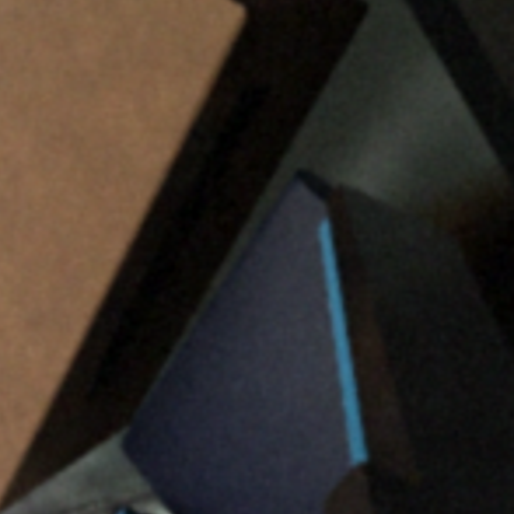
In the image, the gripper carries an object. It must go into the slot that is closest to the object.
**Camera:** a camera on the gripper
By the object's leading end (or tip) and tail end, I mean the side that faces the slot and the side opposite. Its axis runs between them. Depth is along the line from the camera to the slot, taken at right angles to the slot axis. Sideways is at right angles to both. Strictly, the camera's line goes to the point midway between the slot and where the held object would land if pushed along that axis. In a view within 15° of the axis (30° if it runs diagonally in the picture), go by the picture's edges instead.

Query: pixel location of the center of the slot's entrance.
(163, 263)
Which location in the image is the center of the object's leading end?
(200, 321)
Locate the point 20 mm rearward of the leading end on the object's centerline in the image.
(286, 417)
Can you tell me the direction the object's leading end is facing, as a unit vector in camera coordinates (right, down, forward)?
[-0.59, -0.61, 0.53]
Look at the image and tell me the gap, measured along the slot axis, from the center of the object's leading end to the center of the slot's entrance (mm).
9
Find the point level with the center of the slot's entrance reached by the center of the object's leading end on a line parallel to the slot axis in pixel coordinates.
(161, 287)
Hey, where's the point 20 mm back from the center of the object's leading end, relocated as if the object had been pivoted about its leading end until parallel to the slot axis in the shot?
(298, 407)
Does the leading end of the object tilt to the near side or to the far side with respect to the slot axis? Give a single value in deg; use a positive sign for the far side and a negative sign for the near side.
5
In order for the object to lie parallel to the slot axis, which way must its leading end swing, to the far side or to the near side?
near side
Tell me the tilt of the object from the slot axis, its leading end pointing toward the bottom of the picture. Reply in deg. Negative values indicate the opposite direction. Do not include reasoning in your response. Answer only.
-6
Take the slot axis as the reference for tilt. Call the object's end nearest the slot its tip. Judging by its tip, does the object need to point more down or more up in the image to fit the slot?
down
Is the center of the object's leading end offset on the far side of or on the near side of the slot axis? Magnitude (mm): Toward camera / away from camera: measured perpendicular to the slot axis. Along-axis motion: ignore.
7 mm to the far side
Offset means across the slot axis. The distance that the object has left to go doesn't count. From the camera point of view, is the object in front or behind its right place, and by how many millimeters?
Behind, 7 mm
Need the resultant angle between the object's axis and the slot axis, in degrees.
8
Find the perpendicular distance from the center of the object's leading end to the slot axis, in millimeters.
8
